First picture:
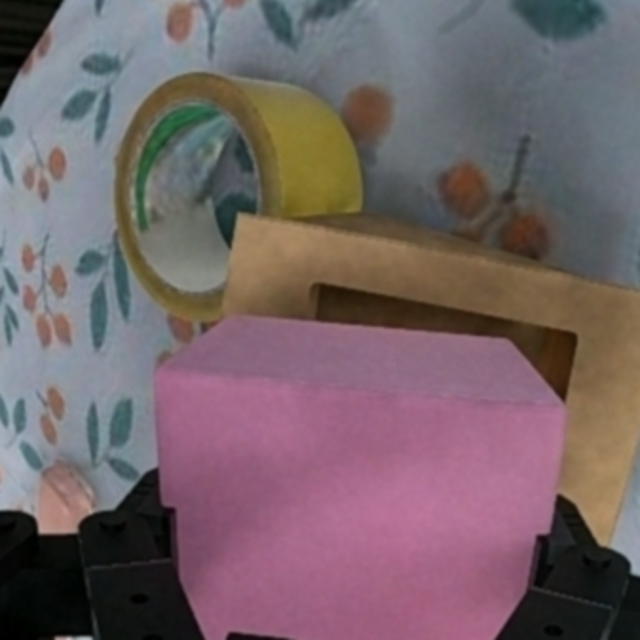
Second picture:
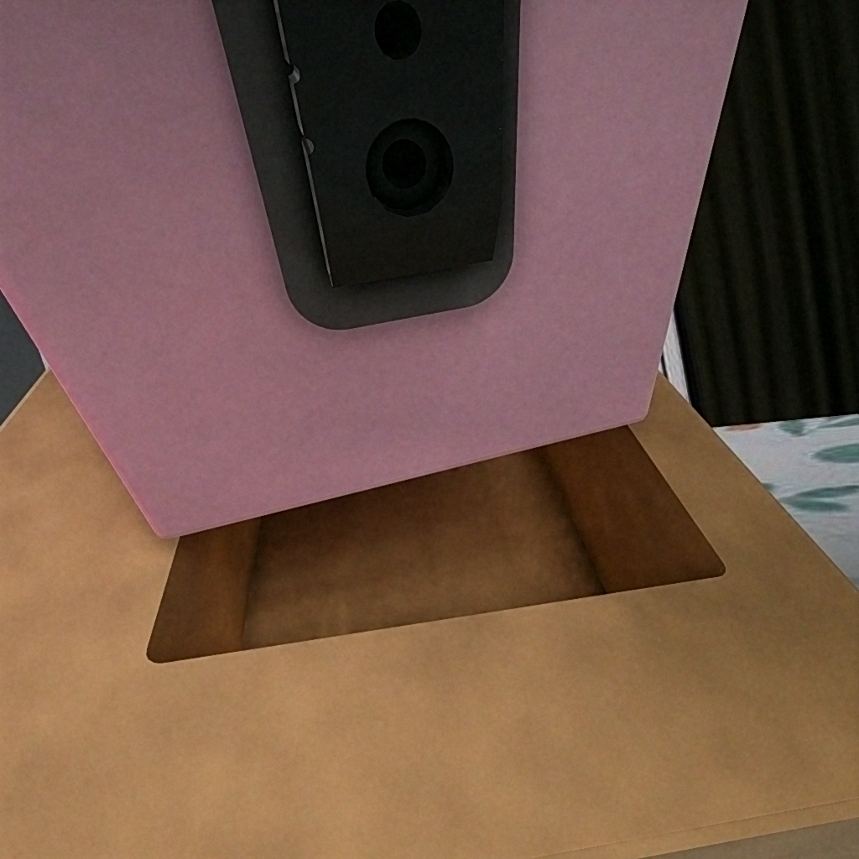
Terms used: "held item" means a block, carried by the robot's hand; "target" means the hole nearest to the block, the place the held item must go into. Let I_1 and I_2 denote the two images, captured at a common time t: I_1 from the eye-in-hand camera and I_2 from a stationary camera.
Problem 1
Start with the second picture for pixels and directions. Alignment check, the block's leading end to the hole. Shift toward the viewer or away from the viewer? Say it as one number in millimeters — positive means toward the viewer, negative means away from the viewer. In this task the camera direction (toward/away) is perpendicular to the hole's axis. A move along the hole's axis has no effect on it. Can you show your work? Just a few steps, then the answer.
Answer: The second picture: leading end at [380, 354], hole at [421, 429]
The first picture: leading end at [362, 455], hole at [425, 438]
Let g be the gap along the axis, d the offset away from the second picture's camera, and s the offset to the right in the second picture
s ≈ -6.8 mm
In the second picture it looks 14.2 mm out along the axis: 0.78 g + 0.62 d + 0.03 s = 14.2
In the first picture it looks -16.9 mm across the axis (right is positive): -0.87 d + 0.49 s = -16.9
Solving: g = 6.1 mm, d = 15.6 mm
=> 15.6
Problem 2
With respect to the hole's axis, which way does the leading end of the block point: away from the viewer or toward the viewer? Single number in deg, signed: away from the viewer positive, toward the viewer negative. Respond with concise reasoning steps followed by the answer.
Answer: If it were straight, the block would be seen about 60° from end-on
It's seen about 60° from end-on
Its rear end leans 60 - 60 = 0°
=> 0
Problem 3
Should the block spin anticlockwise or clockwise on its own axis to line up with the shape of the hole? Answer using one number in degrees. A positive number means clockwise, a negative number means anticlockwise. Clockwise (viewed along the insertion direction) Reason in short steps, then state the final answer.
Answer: Across its leading end, its midline runs from [190, 391] to [553, 320]
Matched to the hole, that would run from [193, 381] to [559, 328]
So it's rolled about 6° anticlockwise
=> 6
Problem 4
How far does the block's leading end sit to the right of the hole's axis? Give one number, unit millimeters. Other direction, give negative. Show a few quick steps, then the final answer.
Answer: Leading end at [380, 354], hole at [421, 429]
Gap along the axis ≈ 6.1 mm
Pushed straight in, it lands at [382, 381]
Its miss has a component of 37.0 px to the left
Scale that way ≈ 5.44 px/mm
Offset = 37.0 / 5.44 = 6.8 mm
=> -6.8
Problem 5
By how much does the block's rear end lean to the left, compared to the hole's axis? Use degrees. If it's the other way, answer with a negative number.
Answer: 5
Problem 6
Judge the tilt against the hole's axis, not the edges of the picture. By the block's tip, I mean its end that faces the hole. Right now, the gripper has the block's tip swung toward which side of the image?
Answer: Right
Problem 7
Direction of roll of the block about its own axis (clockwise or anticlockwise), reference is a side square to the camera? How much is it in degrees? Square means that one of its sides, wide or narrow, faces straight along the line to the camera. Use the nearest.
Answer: 5 deg anticlockwise
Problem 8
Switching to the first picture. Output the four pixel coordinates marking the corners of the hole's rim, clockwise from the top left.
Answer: [312, 281], [584, 332], [524, 574], [270, 535]
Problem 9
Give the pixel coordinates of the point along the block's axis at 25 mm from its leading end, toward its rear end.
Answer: [358, 496]
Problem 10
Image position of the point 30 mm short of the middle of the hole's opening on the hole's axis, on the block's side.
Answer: [435, 475]
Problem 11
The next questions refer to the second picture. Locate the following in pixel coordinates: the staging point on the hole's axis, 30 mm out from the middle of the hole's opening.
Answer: [419, 258]
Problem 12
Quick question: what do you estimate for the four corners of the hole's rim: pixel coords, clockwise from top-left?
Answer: [237, 341], [553, 319], [742, 584], [142, 663]
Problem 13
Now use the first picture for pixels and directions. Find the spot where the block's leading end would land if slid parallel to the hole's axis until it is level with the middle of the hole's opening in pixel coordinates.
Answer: [362, 448]
